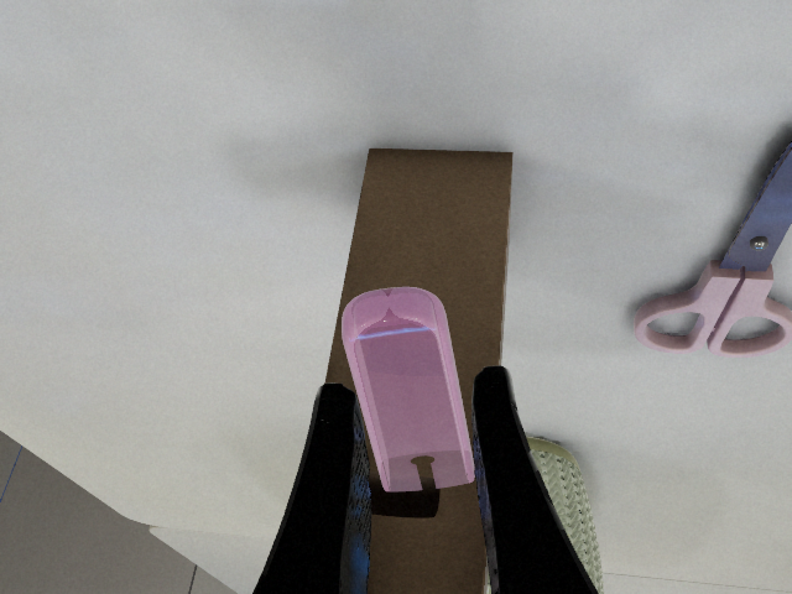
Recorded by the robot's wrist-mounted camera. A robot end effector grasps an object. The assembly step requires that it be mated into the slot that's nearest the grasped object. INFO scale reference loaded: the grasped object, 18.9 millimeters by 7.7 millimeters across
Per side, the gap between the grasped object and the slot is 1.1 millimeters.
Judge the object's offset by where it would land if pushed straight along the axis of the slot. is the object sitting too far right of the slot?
yes

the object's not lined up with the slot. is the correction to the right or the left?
to the left

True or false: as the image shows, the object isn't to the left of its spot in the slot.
True

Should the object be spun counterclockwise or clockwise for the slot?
Clockwise

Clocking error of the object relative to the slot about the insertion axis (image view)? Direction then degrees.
CCW 12 deg

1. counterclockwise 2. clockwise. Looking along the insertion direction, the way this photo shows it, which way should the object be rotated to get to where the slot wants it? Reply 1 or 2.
2

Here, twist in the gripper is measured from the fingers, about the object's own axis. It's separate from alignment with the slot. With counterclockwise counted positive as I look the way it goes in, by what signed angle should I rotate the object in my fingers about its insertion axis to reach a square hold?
-3°

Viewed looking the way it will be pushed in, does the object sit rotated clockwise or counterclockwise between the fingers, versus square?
counterclockwise

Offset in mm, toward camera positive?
3 mm

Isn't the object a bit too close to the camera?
Yes
